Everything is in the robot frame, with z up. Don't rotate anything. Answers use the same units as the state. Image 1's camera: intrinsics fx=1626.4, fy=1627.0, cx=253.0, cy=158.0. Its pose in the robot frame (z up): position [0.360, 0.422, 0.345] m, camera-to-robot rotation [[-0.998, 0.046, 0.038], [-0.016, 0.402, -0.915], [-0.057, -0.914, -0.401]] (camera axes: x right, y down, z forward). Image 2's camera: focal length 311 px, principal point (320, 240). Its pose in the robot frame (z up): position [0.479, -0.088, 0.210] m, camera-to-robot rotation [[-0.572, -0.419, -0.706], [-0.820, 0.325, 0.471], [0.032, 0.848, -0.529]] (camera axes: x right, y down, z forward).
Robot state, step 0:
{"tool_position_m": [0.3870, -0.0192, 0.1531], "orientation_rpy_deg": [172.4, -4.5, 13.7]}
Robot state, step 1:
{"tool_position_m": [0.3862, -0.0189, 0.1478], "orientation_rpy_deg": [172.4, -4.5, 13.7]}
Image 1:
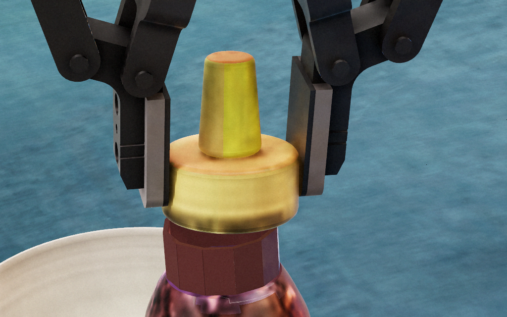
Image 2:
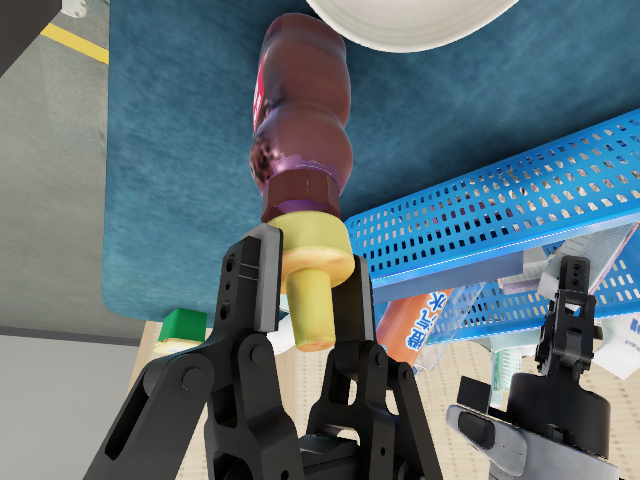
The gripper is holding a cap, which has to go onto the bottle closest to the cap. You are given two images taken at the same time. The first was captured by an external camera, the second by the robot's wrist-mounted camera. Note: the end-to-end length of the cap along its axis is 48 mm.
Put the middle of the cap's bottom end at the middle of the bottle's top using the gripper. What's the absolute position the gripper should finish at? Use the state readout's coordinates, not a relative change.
[0.3895, -0.0216, 0.1427]
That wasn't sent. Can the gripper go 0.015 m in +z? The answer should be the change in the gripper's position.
[0.0000, 0.0000, 0.0150]
